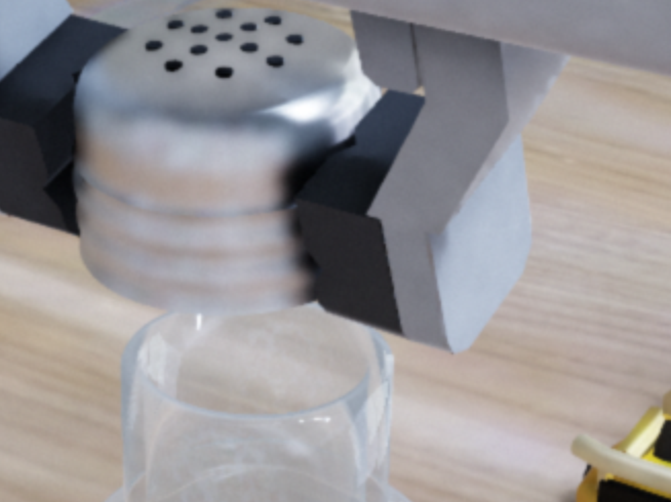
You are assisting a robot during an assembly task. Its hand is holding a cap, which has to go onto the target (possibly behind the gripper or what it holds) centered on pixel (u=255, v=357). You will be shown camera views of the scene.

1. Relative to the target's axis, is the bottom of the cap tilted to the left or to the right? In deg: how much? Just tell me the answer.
right, 2.2°

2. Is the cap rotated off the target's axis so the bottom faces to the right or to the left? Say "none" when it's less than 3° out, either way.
none

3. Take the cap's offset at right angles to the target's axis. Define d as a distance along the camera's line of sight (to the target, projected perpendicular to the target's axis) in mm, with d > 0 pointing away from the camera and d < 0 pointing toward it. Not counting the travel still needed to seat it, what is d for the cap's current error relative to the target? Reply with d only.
-3

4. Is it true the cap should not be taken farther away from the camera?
No

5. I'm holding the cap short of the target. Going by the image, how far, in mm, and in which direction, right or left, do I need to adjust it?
2 mm, right

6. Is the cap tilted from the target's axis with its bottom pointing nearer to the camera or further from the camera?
further
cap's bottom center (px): [234, 233]
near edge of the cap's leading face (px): [234, 315]
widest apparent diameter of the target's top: 272 px
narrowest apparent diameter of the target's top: 131 px
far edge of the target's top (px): [254, 295]
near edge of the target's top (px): [257, 428]
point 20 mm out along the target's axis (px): [255, 191]
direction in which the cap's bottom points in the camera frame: [0.05, 0.88, 0.48]
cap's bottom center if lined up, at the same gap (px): [255, 220]
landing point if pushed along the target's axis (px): [235, 372]
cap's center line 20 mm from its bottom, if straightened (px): [233, 54]
